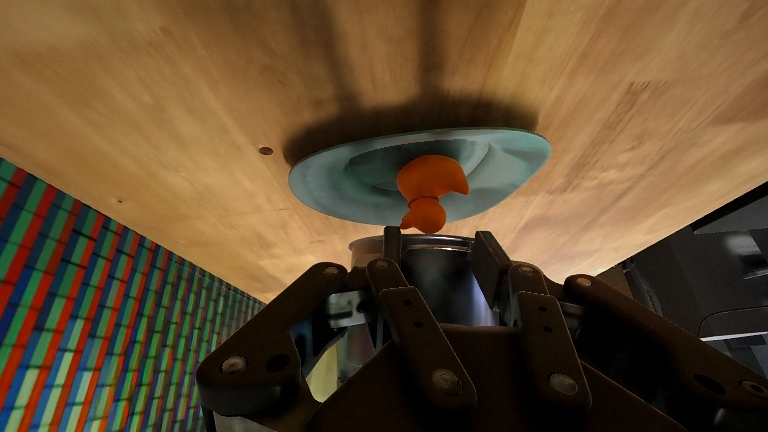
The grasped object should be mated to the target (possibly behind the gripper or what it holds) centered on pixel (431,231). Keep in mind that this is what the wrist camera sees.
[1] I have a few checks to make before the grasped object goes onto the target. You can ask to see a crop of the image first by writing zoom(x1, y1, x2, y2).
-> zoom(320, 130, 550, 360)
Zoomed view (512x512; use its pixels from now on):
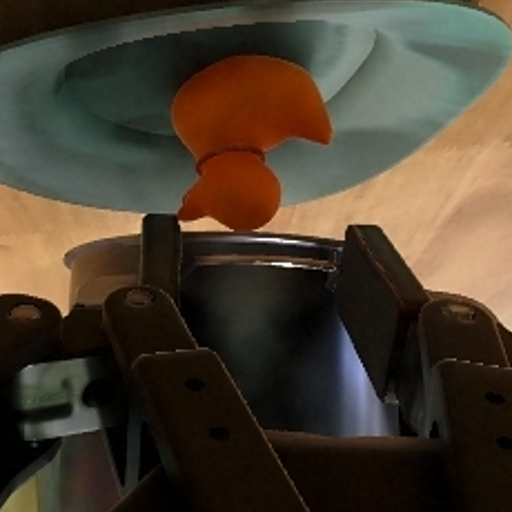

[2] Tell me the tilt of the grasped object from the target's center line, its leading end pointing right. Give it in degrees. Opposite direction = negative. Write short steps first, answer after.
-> Leading end at (228, 264)
20 mm back along its center line: (227, 334)
If it were straight, that would be at (238, 331)
The difference has a component of 11.0 px left
At about 3.56 px/mm, that's 11.0 / 3.56 = 3.1 mm
Its back end leans asin(3.1 / 20) = 9° that way, so its leading end points right
Final answer: +9

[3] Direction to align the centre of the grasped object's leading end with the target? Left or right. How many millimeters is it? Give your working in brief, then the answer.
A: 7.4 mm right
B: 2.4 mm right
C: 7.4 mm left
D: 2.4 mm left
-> Leading end at (228, 264), target at (247, 225)
Gap along the axis ≈ 12.4 mm
Pushed straight on, it lands at (222, 226)
Its miss has a component of 25.0 px left
Scale that way ≈ 3.36 px/mm
Offset = 25.0 / 3.36 = 7.4 mm
Final answer: A

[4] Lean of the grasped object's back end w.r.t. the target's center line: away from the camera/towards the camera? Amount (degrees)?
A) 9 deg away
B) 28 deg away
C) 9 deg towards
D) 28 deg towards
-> A
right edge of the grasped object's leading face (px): (401, 267)
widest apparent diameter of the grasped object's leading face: 338 px
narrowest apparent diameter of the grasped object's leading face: 61 px
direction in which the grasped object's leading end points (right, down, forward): [0.04, -0.96, 0.27]
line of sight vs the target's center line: 68 deg
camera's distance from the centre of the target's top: 23.0 cm
